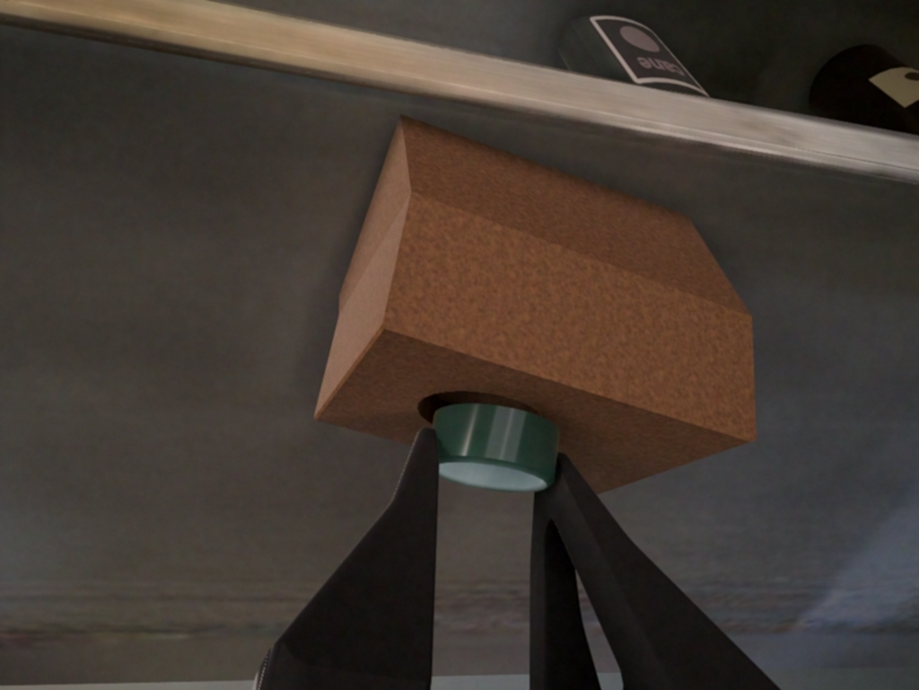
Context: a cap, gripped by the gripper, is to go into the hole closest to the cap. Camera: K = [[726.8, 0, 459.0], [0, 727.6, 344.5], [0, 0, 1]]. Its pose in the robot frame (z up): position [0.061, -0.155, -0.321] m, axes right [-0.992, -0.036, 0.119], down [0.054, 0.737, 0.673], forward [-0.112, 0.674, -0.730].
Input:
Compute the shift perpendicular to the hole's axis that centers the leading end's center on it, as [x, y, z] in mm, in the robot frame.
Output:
[3.1, 3.5, -2.3]
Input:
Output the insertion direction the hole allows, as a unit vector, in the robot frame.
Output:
[-0.24, -0.37, -0.90]
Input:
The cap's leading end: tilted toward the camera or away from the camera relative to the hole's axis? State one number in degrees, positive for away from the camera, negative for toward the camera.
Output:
-3.8
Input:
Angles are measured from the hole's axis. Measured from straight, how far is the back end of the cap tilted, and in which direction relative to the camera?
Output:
3.8°, away from the camera
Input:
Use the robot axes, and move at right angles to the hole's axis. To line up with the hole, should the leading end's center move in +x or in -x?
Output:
+x
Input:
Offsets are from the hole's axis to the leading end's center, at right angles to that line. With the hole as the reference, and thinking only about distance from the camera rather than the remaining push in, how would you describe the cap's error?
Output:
Closer to the camera than the target
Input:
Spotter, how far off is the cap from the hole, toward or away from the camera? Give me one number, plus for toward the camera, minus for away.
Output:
+3.9 mm
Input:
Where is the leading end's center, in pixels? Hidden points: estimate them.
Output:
(496, 424)
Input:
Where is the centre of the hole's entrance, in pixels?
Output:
(481, 417)
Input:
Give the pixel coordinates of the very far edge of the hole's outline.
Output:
(479, 438)
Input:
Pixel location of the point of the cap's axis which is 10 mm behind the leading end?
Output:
(490, 469)
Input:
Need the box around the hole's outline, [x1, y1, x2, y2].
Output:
[417, 390, 546, 440]
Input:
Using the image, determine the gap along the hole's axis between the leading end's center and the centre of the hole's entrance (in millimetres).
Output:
2.7 mm
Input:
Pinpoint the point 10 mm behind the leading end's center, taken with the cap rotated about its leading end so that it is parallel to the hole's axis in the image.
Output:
(490, 468)
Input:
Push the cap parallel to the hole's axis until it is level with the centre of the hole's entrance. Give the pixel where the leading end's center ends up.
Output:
(497, 413)
